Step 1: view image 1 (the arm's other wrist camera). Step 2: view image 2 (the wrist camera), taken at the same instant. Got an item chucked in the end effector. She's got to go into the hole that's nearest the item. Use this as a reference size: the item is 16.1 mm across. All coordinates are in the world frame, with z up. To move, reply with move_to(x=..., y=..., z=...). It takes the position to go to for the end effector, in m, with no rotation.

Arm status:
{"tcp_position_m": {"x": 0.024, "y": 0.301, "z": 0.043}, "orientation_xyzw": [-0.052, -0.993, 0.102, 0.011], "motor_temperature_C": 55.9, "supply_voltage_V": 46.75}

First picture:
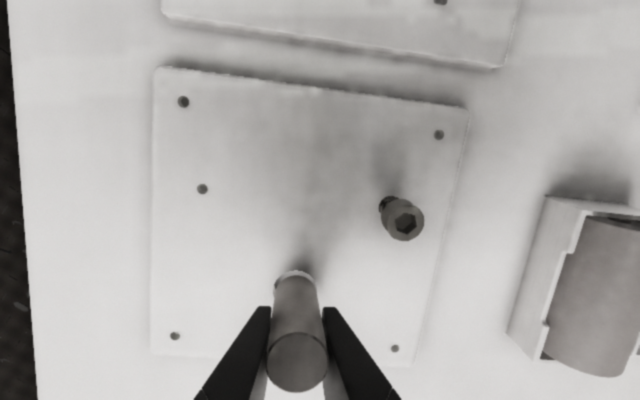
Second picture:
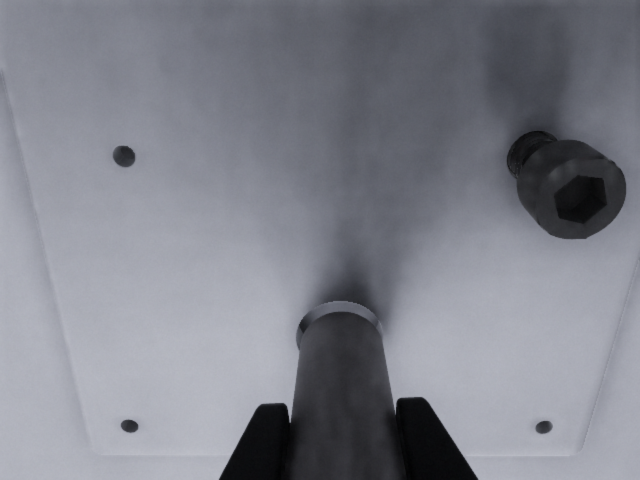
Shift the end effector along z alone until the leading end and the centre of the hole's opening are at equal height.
move_to(x=0.024, y=0.301, z=0.040)

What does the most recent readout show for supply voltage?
46.75 V
